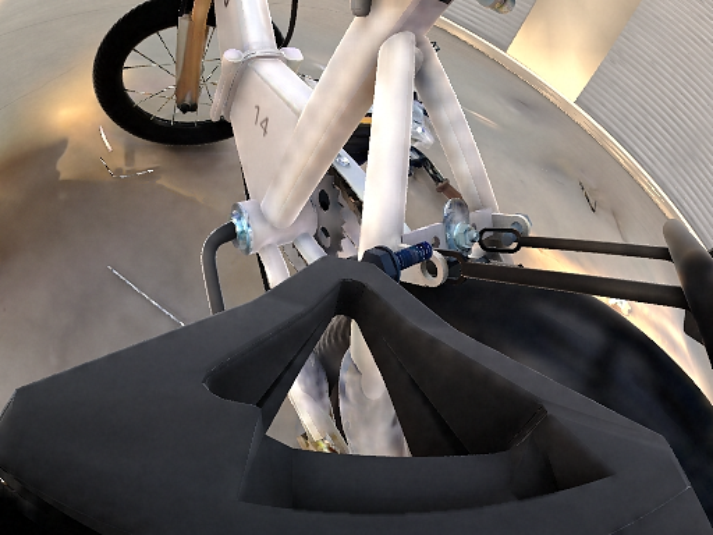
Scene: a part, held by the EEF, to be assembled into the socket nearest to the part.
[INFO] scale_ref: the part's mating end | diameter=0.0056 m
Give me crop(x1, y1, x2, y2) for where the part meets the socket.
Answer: crop(330, 170, 470, 310)
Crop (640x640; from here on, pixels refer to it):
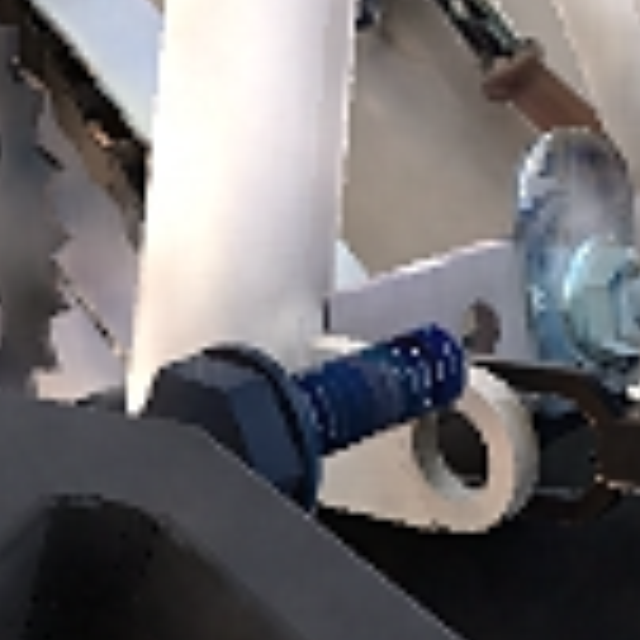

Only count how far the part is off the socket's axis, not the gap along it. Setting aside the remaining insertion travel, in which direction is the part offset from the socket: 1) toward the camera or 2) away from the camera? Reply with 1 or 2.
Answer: 1

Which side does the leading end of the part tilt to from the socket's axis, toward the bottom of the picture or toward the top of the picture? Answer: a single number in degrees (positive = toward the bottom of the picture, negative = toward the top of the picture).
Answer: -0.3

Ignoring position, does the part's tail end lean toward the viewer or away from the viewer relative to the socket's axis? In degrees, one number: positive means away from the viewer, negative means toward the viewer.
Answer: 1.1

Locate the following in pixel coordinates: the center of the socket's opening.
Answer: (450, 453)

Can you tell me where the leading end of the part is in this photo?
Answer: (434, 366)

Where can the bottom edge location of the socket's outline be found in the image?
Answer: (468, 500)

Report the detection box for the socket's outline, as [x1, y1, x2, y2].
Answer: [412, 405, 489, 500]

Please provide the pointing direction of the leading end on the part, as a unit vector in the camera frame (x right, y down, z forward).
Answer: [0.77, -0.28, 0.57]

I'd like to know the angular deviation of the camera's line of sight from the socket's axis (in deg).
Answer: 43.1°

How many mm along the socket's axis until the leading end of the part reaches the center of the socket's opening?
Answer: 5.3 mm

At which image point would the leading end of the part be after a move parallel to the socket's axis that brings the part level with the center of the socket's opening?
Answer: (482, 347)
